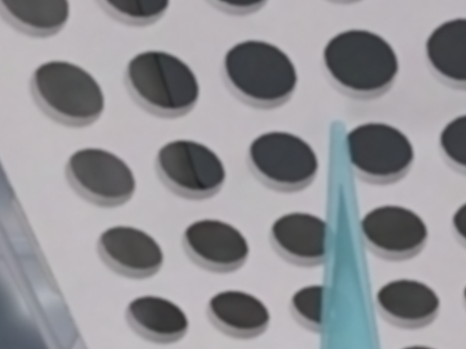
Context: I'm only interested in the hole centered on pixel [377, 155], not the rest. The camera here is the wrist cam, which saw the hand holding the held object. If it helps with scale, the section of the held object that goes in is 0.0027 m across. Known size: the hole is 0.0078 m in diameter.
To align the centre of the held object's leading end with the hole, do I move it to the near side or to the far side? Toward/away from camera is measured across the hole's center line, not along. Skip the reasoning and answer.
far side
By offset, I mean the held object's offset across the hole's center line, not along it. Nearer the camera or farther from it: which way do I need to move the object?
Farther from it.
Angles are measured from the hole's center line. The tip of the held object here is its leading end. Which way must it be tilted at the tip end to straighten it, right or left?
right
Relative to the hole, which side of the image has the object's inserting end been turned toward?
Left
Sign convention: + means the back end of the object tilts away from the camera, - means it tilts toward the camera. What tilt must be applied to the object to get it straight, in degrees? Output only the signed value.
-13
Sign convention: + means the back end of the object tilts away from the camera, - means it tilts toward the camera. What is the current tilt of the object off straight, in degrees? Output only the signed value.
+13
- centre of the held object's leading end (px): (337, 125)
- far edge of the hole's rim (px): (370, 185)
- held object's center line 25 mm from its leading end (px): (348, 328)
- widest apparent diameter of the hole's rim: 72 px
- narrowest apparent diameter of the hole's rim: 61 px
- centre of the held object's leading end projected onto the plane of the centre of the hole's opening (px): (340, 115)
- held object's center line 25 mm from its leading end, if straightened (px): (301, 279)
